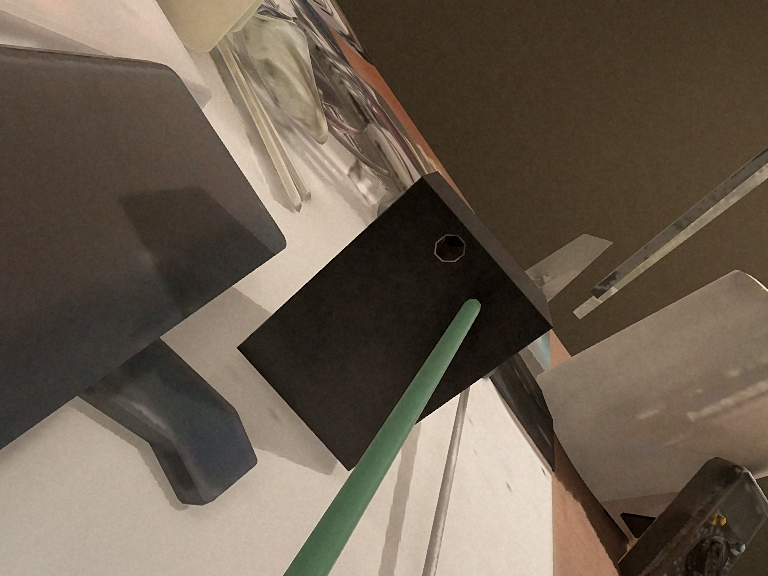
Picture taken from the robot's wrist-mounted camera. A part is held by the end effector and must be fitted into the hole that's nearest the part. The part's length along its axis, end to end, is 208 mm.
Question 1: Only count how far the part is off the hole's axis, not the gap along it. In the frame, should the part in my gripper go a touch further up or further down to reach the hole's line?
up
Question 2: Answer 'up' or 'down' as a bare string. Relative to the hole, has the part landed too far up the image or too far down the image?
down
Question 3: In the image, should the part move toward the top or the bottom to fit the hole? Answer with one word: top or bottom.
top
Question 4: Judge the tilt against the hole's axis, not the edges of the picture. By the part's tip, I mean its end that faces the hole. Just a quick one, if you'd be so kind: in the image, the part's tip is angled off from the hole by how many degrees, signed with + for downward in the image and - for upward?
-7°
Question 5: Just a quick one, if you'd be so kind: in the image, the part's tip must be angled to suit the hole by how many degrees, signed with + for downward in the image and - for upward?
+7°
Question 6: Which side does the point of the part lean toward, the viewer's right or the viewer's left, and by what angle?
The viewer's right, 10°
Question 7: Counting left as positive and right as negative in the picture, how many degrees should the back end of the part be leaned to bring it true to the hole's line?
-10°
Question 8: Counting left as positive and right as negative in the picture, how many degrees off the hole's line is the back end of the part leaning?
10°
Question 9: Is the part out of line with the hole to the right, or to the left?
right
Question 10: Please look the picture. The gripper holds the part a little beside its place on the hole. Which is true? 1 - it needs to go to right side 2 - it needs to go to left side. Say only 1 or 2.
2
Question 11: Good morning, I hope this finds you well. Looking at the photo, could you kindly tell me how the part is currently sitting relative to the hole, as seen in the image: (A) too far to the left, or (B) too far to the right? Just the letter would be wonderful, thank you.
B
